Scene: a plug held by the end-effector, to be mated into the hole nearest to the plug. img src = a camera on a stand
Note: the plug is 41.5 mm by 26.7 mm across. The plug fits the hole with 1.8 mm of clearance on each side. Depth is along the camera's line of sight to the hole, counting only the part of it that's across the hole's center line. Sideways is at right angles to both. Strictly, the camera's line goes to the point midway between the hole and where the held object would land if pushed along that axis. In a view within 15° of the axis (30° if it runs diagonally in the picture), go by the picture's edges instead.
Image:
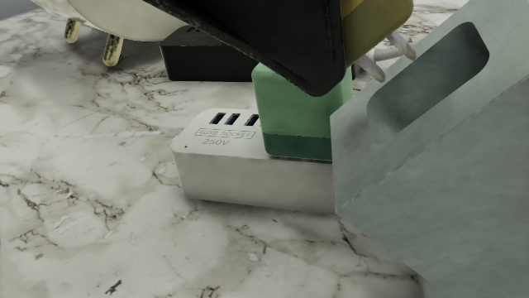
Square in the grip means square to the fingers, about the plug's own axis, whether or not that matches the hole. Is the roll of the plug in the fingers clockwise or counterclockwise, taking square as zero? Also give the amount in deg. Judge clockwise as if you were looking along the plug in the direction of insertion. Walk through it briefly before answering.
Across its leading end, its midline runs from (382, 80) to (416, 55)
Square in the fingers, that would run from (382, 81) to (416, 53)
So it's rolled about 8° clockwise
Answer: Clockwise, 8 deg
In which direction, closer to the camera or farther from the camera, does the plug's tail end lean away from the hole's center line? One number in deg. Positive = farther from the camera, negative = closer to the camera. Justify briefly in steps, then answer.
If it were straight, the plug would be seen about 63° from end-on
It's seen about 65° from end-on
Its tail end leans 65 - 63 = 2° farther from the camera, so its leading end points closer to the camera
Answer: 2
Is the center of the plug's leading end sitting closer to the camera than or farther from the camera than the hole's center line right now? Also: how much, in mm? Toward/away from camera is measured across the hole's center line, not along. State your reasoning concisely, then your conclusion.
Leading end at (399, 68), hole at (421, 83)
Gap along the axis ≈ 8.3 mm
Pushed straight in, it lands at (415, 83)
Its miss has a component of 4.2 px farther from the camera
Scale that way ≈ 1.52 px/mm
Offset = 4.2 / 1.52 = 2.8 mm
Answer: Farther, 2.8 mm
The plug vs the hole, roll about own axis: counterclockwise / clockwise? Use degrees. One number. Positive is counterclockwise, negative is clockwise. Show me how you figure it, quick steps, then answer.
Across its leading end, its midline runs from (382, 80) to (416, 55)
Matched to the hole, that would run from (382, 81) to (416, 53)
So it's rolled about 8° clockwise
Answer: -8
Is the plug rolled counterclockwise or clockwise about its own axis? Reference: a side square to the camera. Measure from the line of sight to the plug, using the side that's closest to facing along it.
Clockwise
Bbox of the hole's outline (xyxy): [364, 15, 494, 151]
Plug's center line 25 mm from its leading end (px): (344, 18)
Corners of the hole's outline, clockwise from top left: (364, 100), (469, 15), (494, 61), (372, 151)
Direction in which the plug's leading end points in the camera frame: [0.76, 0.56, 0.34]
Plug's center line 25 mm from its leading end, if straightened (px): (345, 18)
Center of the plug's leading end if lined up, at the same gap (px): (404, 68)
